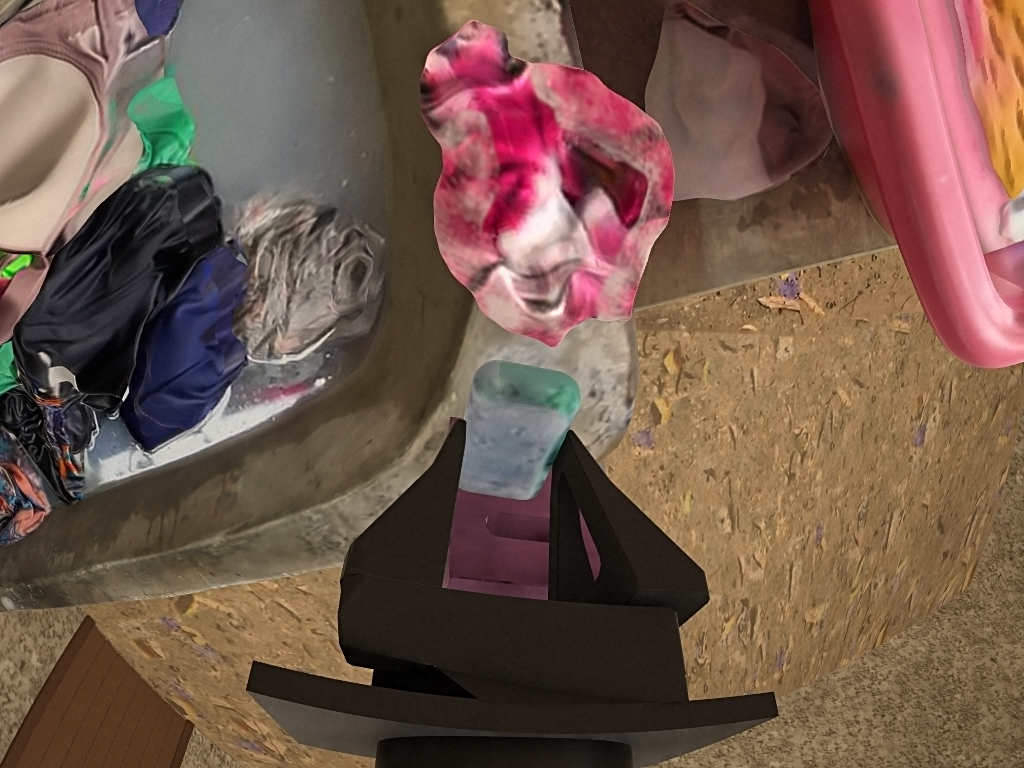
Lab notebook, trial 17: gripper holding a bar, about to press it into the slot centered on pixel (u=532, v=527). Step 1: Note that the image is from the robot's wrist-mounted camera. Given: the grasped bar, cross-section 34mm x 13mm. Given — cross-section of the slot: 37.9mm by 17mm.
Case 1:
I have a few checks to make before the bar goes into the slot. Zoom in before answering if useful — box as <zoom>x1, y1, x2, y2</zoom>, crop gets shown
<zoom>340, 260, 640, 560</zoom>
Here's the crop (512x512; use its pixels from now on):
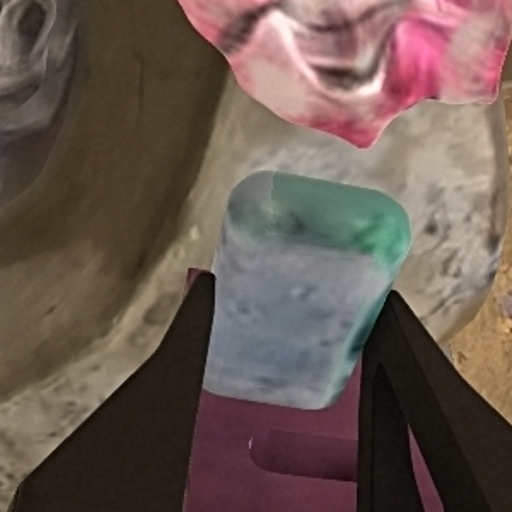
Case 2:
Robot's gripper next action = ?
Tilt the bar's tail end 4° left and 23° to the far side, pivoting on its leading end. Roll it 3° counterclockwise, as seen from its tail end. Shift the bar 0.019 m right. Then guide it straight in.
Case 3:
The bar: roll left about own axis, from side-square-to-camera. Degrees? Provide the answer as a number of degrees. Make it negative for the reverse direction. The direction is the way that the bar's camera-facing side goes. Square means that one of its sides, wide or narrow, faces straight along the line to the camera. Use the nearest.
-12
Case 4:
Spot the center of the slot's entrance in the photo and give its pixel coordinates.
(328, 457)
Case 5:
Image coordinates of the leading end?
(263, 387)
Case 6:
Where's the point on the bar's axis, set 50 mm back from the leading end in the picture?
(313, 239)
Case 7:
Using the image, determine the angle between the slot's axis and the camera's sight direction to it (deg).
55°
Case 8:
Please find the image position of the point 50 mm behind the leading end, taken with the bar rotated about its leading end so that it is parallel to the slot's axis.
(315, 183)
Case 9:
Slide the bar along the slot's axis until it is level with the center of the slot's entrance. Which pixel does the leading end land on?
(250, 435)
